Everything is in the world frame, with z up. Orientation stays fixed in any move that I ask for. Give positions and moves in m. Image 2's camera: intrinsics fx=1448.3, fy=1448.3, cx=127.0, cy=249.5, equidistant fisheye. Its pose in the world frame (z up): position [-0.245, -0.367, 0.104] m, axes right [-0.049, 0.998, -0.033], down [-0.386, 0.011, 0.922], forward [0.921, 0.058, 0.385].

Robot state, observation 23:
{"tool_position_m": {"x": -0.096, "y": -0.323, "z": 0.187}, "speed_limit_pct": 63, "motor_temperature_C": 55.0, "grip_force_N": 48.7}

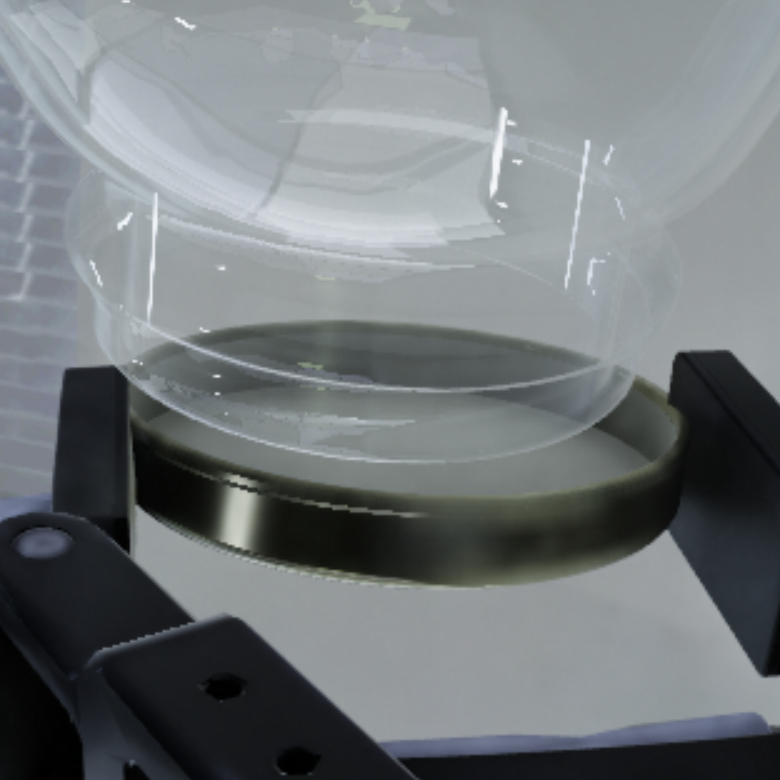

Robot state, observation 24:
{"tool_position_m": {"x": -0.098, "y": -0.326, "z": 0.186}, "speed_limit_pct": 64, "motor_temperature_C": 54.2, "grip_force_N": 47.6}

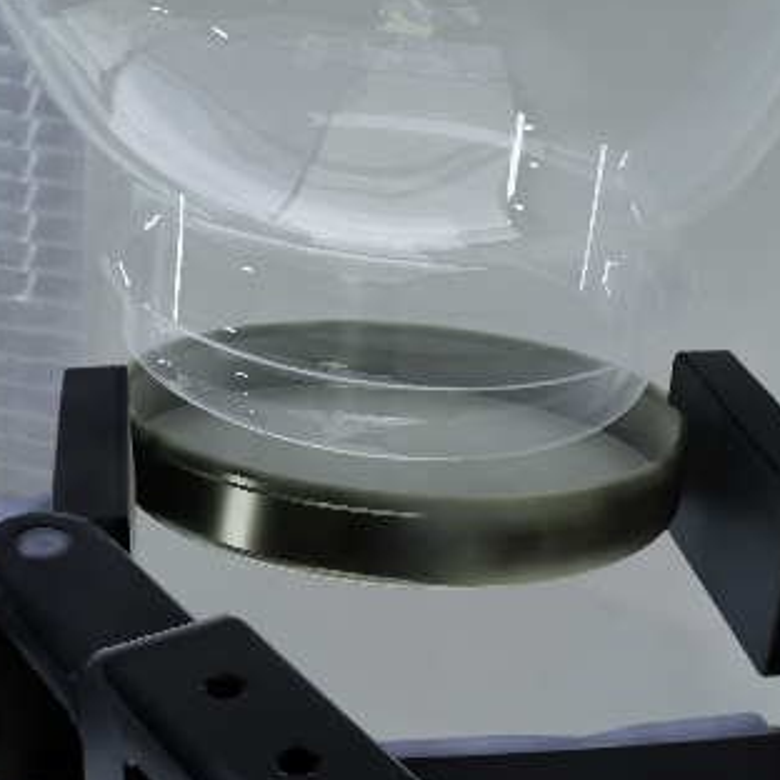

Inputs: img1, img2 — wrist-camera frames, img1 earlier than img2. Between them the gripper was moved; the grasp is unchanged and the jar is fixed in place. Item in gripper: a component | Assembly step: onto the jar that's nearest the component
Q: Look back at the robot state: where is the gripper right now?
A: {"x": -0.098, "y": -0.326, "z": 0.186}

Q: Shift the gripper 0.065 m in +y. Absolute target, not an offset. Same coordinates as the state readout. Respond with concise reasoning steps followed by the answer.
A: Now at {"x": -0.098, "y": -0.326, "z": 0.186}
Move by {"x": 0.000, "y": 0.065, "z": 0.000}
x: -0.098 + 0.000 = -0.098
y: -0.326 + 0.065 = -0.261
z: 0.186 + 0.000 = 0.186
Answer: {"x": -0.098, "y": -0.261, "z": 0.186}

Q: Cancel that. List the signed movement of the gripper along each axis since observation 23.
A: {"x": -0.002, "y": -0.003, "z": -0.001}
